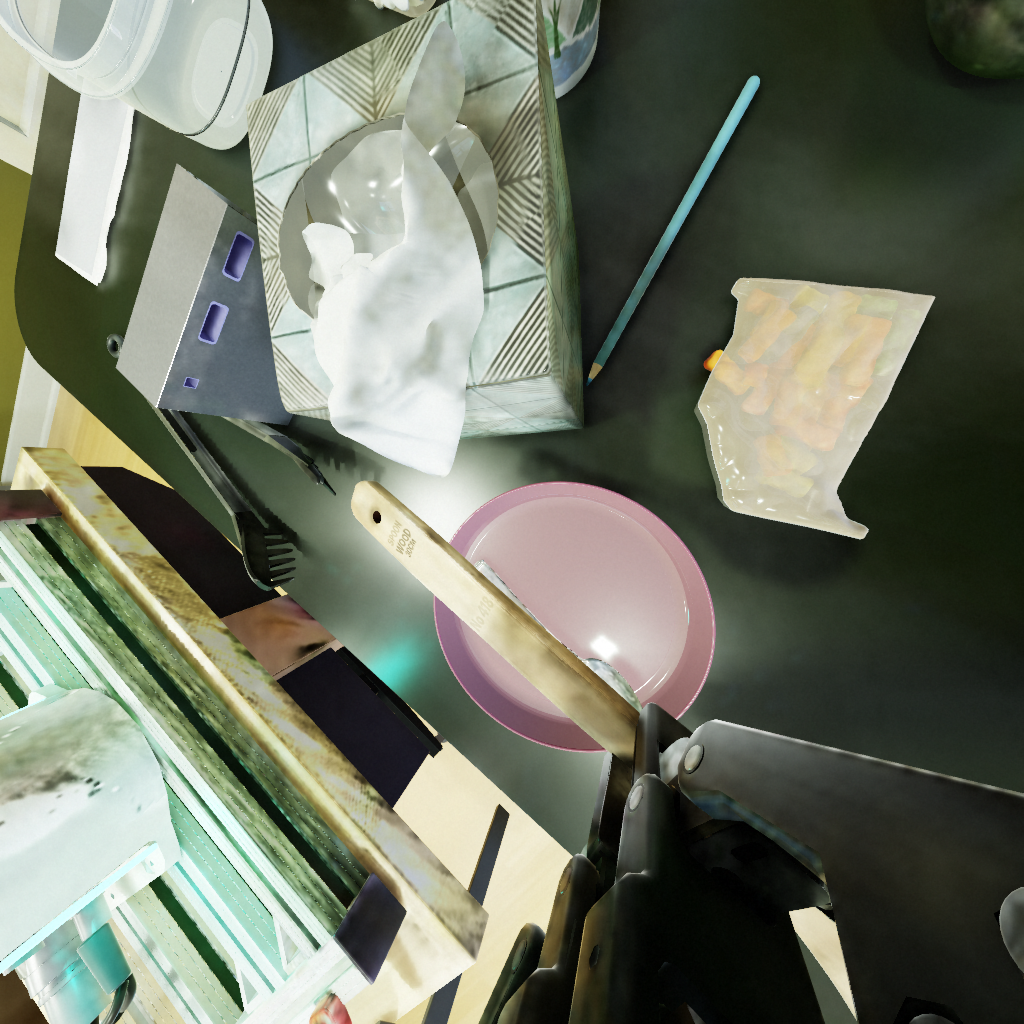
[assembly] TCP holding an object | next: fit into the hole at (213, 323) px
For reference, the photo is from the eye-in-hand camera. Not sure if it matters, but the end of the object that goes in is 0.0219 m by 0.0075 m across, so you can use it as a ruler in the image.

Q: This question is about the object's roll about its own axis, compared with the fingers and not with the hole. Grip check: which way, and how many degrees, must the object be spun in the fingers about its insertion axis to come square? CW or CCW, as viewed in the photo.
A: CW 10°

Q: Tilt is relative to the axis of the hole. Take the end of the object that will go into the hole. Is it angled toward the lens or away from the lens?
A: Away from the lens

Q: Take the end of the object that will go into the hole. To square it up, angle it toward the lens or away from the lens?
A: Toward the lens

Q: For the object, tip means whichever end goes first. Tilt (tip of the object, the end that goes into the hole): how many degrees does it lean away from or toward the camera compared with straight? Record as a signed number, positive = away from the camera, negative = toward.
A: 15°

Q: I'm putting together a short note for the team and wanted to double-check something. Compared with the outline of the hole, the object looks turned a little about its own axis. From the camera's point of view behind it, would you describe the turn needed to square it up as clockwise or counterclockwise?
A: Clockwise

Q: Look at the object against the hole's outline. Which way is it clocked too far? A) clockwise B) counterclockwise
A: B

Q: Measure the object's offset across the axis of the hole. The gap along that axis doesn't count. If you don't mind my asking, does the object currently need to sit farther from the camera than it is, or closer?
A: farther

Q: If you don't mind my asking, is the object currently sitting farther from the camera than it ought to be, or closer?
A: closer

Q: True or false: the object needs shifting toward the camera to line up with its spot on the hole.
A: False
